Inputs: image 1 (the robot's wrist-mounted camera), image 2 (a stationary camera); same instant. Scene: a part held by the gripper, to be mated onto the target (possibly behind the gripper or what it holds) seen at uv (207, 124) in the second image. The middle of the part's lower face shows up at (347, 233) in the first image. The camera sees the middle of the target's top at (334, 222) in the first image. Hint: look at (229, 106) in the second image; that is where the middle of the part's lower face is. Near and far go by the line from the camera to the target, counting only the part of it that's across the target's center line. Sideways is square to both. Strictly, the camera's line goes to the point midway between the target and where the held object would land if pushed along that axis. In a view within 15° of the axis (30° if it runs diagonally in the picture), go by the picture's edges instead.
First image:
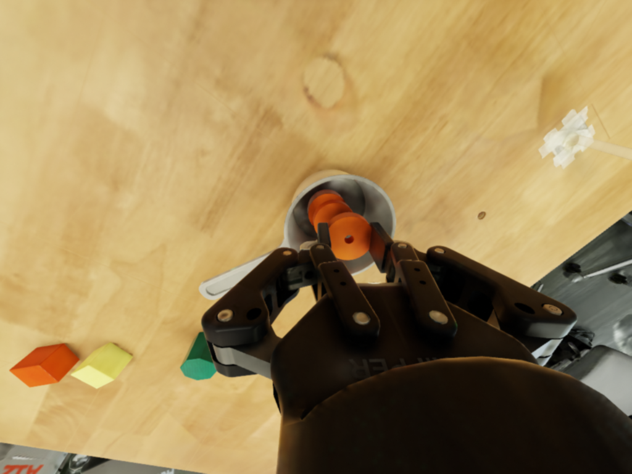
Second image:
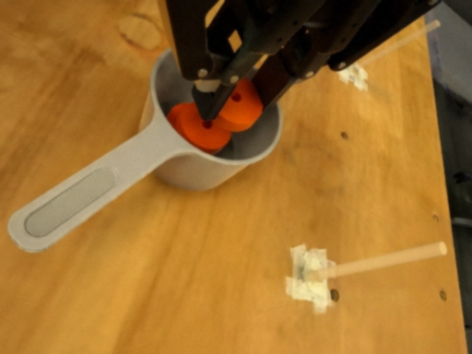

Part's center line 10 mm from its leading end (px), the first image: (349, 239)
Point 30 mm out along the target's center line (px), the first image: (341, 237)
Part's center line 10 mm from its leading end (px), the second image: (235, 96)
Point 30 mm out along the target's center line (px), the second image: (226, 98)
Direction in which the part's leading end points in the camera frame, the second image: [-0.39, 0.38, 0.84]
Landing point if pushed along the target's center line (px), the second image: (215, 124)
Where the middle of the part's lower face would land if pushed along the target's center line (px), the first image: (341, 223)
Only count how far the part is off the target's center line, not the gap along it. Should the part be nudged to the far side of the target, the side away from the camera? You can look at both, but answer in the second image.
No
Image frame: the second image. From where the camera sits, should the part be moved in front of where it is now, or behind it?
in front
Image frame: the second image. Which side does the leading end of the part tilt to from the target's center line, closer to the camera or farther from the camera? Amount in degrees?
3 deg farther
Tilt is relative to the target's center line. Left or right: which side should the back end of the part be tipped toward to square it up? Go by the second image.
Right
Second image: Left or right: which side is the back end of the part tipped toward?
Left
